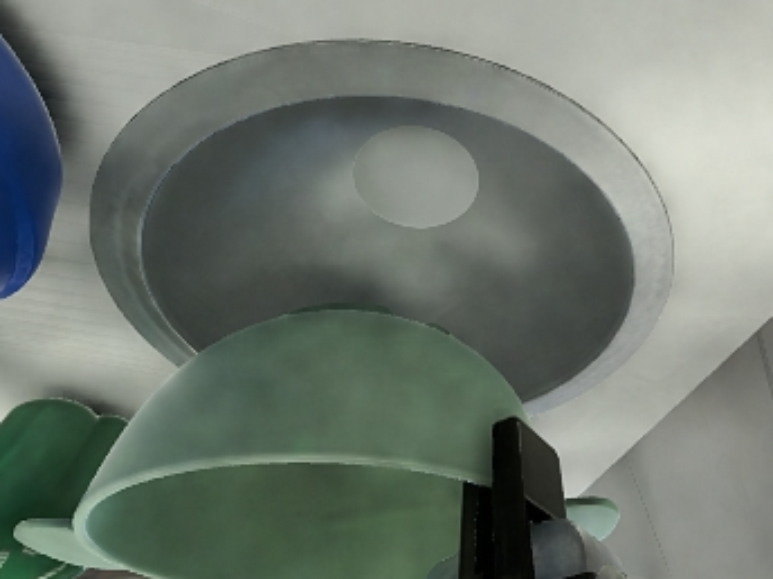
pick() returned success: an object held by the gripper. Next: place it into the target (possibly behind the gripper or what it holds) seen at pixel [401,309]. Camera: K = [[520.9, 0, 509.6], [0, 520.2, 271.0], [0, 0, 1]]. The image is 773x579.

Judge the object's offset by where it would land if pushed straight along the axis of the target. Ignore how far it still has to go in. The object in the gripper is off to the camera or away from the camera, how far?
Away from the camera, 30.5 mm.

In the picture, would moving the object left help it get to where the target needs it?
No
